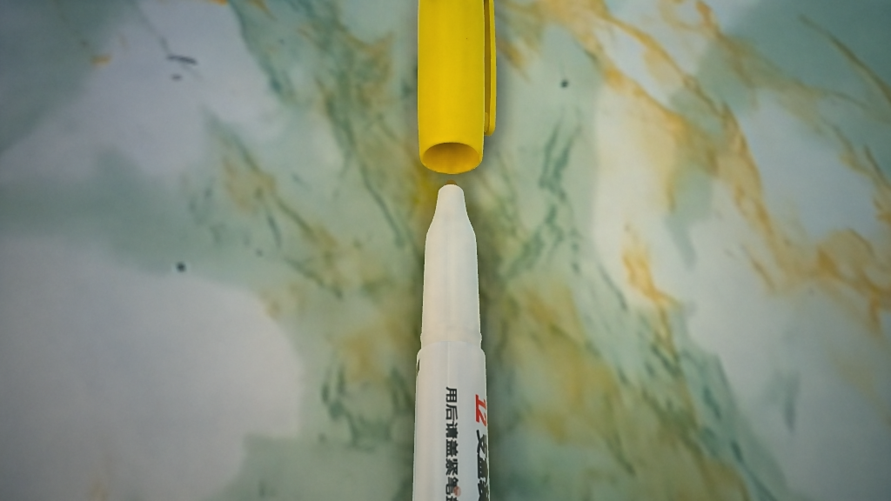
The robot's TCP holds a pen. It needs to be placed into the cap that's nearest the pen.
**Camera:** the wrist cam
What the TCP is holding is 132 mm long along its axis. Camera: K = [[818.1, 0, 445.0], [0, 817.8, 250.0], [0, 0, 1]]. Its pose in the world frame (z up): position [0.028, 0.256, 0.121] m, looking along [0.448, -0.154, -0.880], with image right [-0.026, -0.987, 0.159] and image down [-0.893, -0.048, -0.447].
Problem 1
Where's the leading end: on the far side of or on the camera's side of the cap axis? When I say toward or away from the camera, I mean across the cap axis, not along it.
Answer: Far side
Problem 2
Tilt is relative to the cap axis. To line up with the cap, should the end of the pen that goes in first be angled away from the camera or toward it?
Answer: toward
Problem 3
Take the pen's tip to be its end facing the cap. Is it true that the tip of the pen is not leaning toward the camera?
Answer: Yes
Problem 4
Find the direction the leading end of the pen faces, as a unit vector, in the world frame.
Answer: [0.99, -0.05, -0.11]
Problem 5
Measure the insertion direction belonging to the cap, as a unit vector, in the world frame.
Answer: [1.00, -0.03, 0.01]
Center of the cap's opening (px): (451, 158)
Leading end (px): (450, 180)
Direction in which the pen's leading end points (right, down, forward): [0.00, -0.83, 0.55]
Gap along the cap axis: 3.3 mm
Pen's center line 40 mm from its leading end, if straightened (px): (451, 414)
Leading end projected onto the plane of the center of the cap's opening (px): (450, 163)
